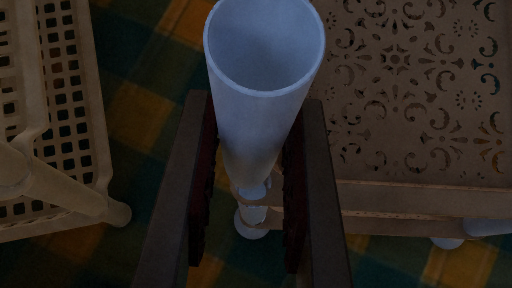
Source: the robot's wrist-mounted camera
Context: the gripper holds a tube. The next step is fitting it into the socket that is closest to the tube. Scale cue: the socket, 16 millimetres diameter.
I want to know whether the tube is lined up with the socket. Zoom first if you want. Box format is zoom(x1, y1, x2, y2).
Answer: zoom(200, 100, 310, 210)
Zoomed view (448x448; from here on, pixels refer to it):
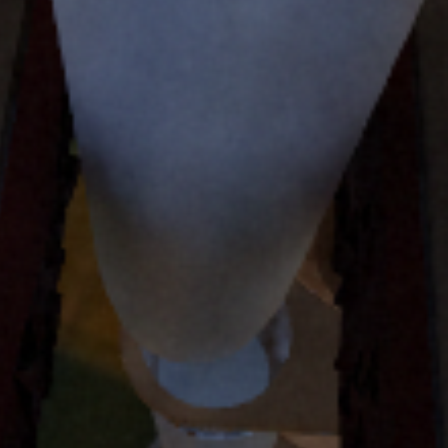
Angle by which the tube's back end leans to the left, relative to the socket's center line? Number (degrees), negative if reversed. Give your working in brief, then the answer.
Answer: Lower end at (192, 283)
50 mm back along its center line: (208, 167)
If it were straight, that would be at (195, 150)
The difference has a component of 12.8 px to the right
At about 14.48 px/mm, that's 12.8 / 14.48 = 0.9 mm
Its back end leans asin(0.9 / 50) = 1° that way, so its lower end points to the left
So: -1
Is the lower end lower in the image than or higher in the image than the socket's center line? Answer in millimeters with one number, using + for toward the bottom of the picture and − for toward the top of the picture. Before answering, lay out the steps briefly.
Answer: Lower end at (192, 283), socket at (215, 332)
Gap along the axis ≈ 31.2 mm
Pushed straight in, it lands at (191, 337)
Its miss has a component of 4.8 px toward the bottom of the picture
Scale that way ≈ 9.21 px/mm
Offset = 4.8 / 9.21 = 0.5 mm
So: 0.5
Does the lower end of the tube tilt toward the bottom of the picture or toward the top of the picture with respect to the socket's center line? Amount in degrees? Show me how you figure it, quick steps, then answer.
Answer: Lower end at (192, 283)
50 mm back along its center line: (208, 167)
If it were straight, that would be at (195, 150)
The difference has a component of 17.1 px toward the bottom of the picture
At about 14.05 px/mm, that's 17.1 / 14.05 = 1.2 mm
Its back end leans asin(1.2 / 50) = 1° that way, so its lower end points toward the top of the picture
So: Up, 1°
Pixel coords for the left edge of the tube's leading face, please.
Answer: (110, 283)
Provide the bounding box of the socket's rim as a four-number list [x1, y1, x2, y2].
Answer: [140, 257, 292, 407]
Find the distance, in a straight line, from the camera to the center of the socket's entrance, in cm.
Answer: 22.2 cm
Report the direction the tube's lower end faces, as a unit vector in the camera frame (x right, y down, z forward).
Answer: [-0.04, 0.21, 0.98]
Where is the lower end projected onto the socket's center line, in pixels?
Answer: (220, 278)
